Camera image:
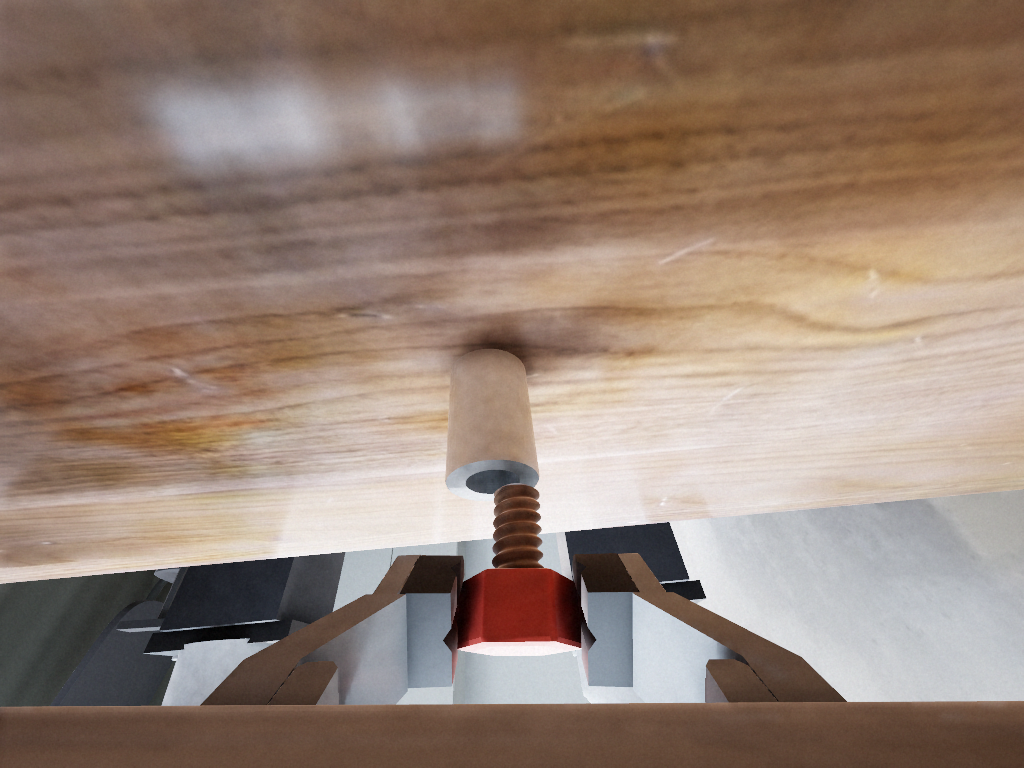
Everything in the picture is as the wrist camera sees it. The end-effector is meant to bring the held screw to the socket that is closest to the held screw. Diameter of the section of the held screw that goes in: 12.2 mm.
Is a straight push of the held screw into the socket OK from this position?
Not yet. Tilt the held screw's tail end 4.0 degrees right, pivoting on its leading end. Shift the held screw 6 mm left. Then slide it straight in.
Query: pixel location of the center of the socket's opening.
(492, 482)
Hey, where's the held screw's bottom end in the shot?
(516, 491)
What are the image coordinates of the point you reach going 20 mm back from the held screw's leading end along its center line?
(517, 573)
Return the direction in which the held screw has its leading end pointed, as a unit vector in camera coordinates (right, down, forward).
[0.00, -0.74, 0.67]
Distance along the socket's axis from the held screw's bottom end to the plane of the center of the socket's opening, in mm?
3 mm
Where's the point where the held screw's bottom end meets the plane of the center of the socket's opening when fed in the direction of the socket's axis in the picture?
(515, 481)
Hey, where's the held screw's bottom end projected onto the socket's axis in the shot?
(493, 493)
